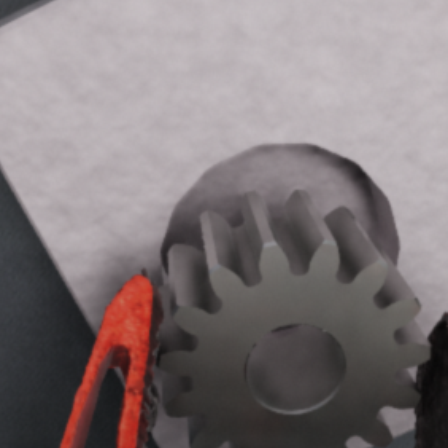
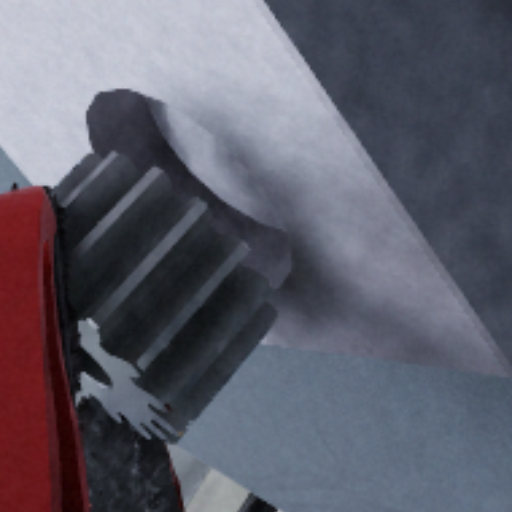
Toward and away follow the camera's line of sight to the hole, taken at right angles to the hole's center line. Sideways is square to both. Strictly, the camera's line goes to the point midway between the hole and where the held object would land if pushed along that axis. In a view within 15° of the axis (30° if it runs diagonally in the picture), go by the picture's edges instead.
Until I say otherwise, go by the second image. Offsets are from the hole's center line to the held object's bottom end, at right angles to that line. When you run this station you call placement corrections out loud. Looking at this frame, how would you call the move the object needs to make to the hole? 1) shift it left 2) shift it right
1
